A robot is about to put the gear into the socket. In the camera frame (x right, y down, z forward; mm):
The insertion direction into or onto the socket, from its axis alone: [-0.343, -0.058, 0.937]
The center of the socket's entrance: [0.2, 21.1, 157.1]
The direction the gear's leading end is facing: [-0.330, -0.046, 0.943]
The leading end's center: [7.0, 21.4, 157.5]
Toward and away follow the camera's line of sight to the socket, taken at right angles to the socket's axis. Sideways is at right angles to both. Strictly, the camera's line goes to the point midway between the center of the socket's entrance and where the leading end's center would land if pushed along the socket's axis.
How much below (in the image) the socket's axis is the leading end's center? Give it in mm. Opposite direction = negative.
-2.8
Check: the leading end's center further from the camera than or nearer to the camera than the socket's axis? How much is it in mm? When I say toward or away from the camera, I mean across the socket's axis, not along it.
Further, 5.9 mm
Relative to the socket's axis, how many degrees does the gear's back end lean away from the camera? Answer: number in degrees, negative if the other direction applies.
-1
